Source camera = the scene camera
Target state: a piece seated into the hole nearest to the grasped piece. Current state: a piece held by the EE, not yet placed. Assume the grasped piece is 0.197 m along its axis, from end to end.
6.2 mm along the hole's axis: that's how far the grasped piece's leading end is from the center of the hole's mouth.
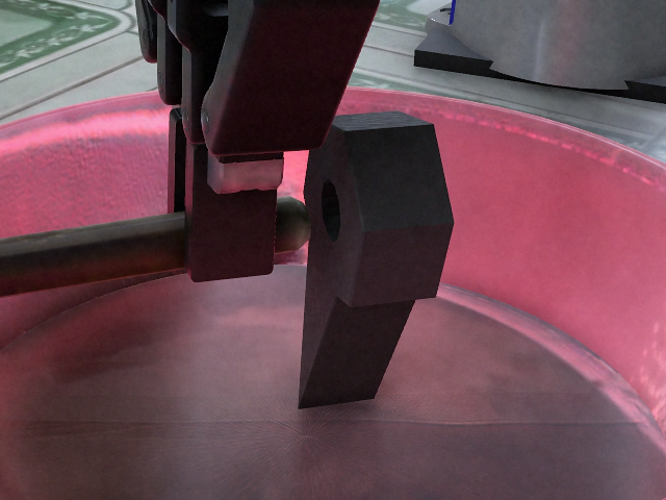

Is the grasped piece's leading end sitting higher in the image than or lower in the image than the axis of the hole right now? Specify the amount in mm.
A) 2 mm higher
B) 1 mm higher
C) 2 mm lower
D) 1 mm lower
C

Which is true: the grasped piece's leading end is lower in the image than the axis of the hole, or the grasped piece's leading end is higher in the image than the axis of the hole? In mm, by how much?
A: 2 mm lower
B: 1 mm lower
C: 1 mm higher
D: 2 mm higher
A
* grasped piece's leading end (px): (310,220)
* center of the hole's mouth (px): (330,210)
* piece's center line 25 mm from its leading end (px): (220,234)
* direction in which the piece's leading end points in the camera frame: [0.94, -0.15, 0.29]
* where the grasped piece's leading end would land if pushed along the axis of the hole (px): (332,218)
